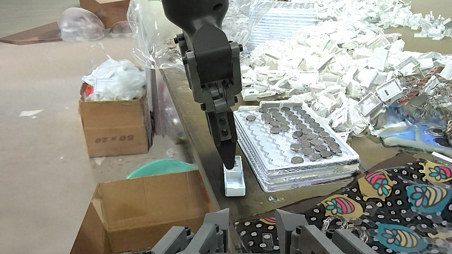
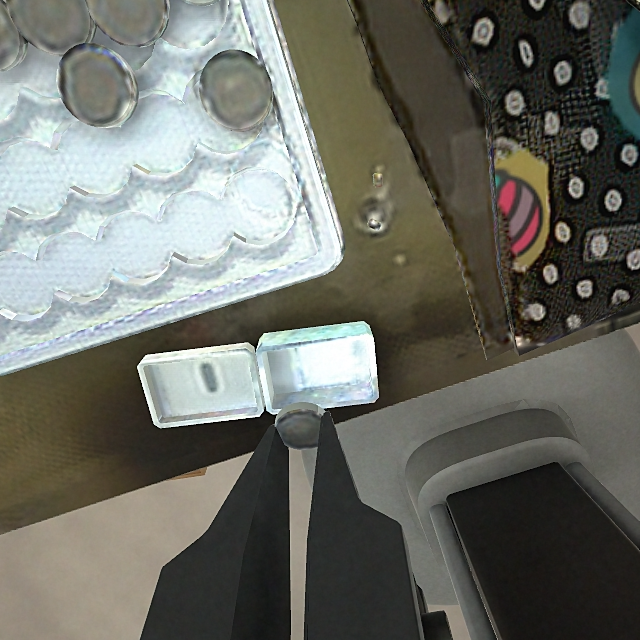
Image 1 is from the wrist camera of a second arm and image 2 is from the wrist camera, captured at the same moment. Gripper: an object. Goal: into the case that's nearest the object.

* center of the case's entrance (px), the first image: [234, 179]
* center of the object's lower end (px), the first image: [230, 165]
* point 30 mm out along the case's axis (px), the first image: [234, 151]
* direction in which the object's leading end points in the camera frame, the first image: [0.20, 0.88, 0.43]
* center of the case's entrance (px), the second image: [318, 375]
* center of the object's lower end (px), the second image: [302, 420]
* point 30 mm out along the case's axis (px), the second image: [321, 455]
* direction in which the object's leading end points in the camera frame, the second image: [-0.01, -0.52, 0.85]
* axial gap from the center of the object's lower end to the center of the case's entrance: 13 mm
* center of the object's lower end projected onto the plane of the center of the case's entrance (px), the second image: [303, 389]
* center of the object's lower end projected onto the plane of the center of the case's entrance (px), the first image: [230, 177]
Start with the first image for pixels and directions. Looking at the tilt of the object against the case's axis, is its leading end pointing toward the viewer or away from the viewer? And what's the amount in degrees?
toward, 1 deg
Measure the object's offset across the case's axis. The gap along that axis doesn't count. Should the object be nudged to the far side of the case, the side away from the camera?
No
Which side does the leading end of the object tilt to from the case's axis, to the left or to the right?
right
